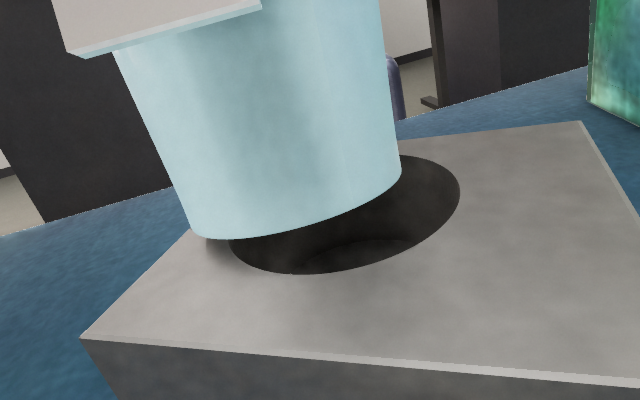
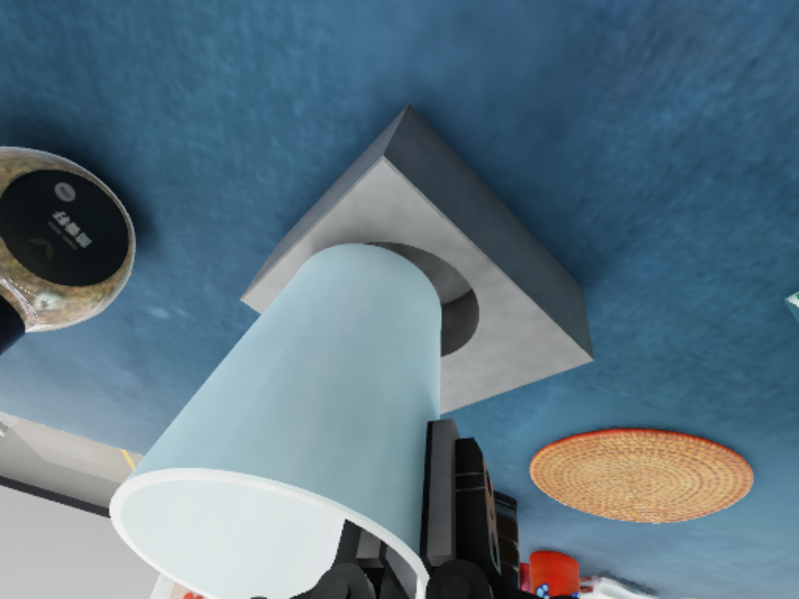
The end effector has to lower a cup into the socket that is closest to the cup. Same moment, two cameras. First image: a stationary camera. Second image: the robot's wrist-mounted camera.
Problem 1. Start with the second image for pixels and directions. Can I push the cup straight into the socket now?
No. Swing the cup's back end 9° away from the camera, pivoting on its leading end. Shift the cup 12.5 mm right. Then guide it straight in.

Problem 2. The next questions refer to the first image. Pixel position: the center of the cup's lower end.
(296, 192)

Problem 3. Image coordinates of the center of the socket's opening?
(339, 201)

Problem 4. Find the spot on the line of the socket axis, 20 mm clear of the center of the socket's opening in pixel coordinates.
(325, 144)

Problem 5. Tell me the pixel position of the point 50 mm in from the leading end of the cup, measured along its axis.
(248, 26)

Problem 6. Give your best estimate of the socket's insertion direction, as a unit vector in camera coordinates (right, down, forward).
[0.23, 0.87, 0.43]

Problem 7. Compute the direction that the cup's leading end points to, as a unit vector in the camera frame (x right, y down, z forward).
[0.25, 0.92, 0.29]

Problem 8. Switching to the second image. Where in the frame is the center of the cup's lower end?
(365, 311)

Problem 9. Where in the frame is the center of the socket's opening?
(395, 309)

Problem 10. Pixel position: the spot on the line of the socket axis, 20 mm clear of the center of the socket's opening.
(385, 342)

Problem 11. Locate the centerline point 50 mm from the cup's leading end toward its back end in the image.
(332, 399)

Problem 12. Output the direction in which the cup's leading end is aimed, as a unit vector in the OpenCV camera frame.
[0.16, -0.58, 0.80]

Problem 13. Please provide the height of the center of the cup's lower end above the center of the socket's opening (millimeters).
7.3 mm

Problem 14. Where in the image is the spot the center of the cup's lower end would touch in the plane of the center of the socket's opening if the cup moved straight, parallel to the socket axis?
(369, 299)

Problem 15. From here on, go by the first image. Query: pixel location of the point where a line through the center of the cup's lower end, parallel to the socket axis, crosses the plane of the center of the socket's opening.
(301, 212)
